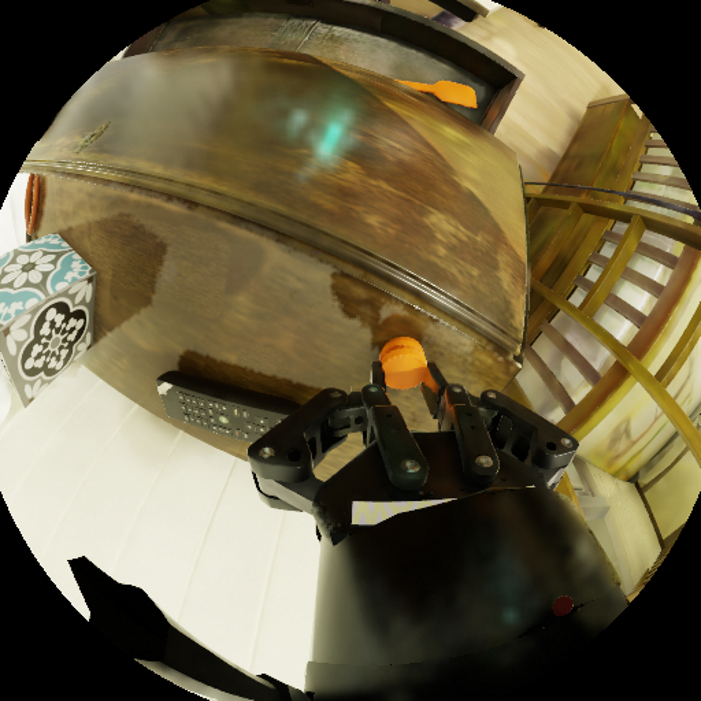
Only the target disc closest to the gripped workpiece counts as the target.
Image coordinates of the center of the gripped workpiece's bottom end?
(403, 366)

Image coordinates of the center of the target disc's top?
(402, 364)

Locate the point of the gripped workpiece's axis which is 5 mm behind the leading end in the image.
(403, 371)

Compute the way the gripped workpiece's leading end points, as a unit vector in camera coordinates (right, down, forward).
[0.05, -0.64, 0.77]

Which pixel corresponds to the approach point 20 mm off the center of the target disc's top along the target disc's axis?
(404, 382)

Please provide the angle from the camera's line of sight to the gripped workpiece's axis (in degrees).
44 degrees

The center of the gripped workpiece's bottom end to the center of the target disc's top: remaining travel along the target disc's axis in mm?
7.6 mm

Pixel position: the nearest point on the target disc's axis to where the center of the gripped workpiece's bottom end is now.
(403, 370)

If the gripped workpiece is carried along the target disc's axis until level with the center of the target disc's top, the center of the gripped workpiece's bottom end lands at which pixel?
(401, 359)

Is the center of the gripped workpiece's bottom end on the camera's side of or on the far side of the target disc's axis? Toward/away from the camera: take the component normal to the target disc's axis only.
Camera's side

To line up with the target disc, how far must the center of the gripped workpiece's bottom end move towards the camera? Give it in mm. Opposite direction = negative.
-3.7

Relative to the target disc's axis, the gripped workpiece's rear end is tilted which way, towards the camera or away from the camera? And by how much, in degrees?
Away, 8 degrees

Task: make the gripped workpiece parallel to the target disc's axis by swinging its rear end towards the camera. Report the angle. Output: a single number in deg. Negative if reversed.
+8
